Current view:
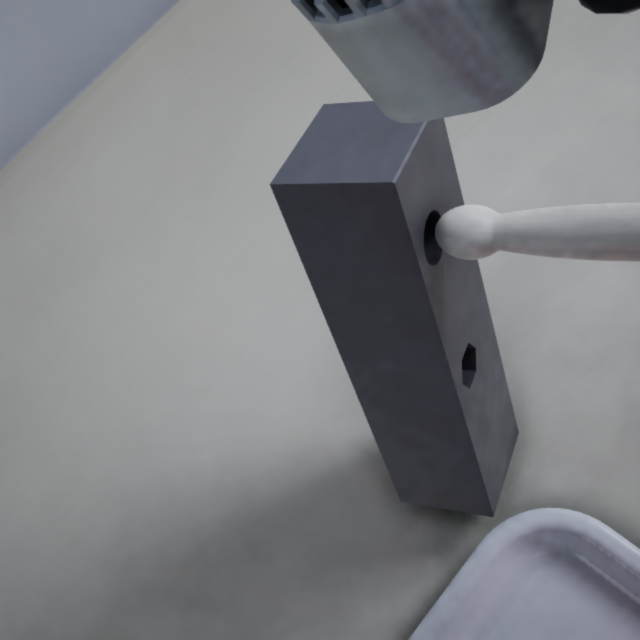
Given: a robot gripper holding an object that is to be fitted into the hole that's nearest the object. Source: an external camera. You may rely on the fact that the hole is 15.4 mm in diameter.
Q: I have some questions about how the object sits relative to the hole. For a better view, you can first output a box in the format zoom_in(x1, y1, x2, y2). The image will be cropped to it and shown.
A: zoom_in(360, 110, 590, 340)
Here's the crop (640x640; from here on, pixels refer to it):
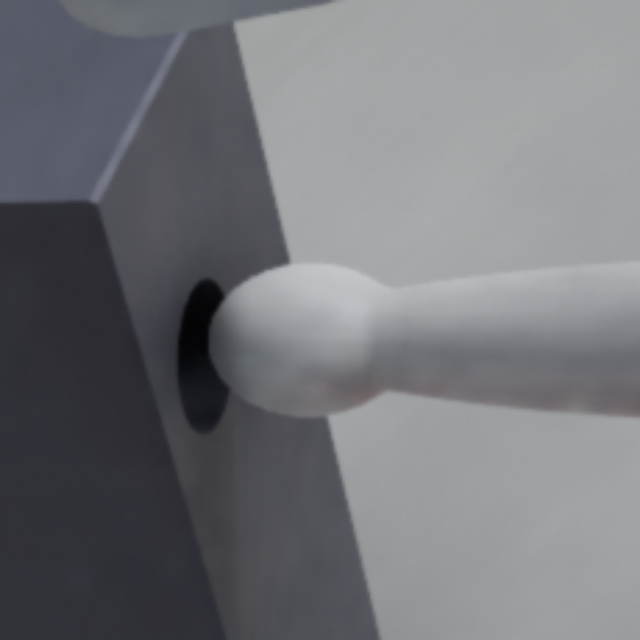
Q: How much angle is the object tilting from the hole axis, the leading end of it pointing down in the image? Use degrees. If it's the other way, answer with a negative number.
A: 1
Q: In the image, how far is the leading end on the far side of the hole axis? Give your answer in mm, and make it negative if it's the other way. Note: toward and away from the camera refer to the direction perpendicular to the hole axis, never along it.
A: -2.5
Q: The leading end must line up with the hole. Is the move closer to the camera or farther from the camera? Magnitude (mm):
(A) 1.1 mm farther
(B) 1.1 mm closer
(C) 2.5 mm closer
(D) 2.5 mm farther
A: D
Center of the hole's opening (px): [206, 357]
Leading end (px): [211, 340]
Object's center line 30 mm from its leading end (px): [519, 340]
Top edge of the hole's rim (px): [208, 278]
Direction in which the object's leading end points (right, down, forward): [-0.88, -0.05, 0.48]
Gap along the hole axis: 1.5 mm
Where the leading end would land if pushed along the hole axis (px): [197, 340]
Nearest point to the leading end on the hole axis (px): [220, 357]
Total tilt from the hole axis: 1 deg
